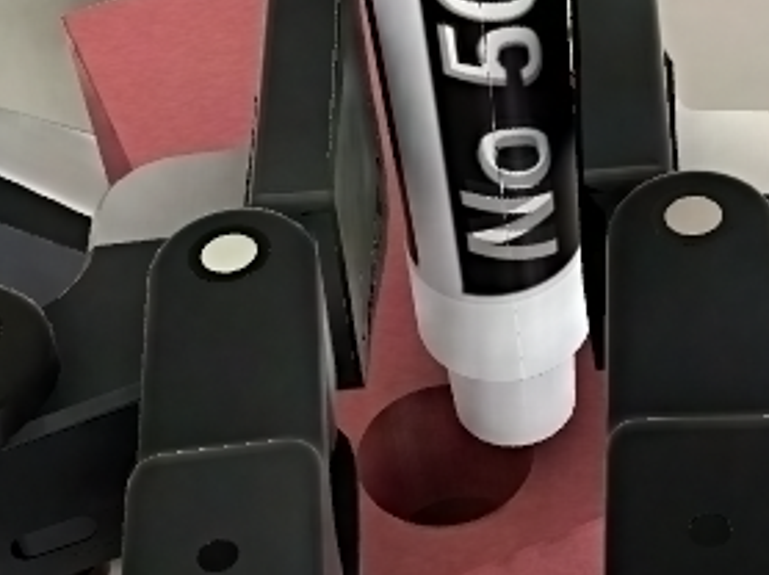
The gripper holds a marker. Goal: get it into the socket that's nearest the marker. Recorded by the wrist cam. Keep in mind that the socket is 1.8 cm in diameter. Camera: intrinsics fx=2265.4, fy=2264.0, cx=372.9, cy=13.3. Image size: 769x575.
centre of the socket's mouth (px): [444, 453]
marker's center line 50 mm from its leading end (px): [469, 21]
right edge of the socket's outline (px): [533, 439]
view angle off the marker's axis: 40°
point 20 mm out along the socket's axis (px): [421, 320]
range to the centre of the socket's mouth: 23.3 cm
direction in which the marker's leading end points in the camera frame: [0.12, 0.76, 0.64]

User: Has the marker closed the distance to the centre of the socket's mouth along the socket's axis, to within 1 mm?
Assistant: no
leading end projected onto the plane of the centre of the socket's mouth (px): [519, 432]
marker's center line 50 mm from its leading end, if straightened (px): [462, 19]

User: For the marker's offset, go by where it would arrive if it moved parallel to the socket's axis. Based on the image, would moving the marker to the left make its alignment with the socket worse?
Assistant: No

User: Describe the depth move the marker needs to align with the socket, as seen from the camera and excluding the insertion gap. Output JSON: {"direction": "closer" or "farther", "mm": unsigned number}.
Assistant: {"direction": "closer", "mm": 1.2}

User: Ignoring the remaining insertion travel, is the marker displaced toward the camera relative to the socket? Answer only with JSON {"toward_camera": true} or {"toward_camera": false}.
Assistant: {"toward_camera": false}
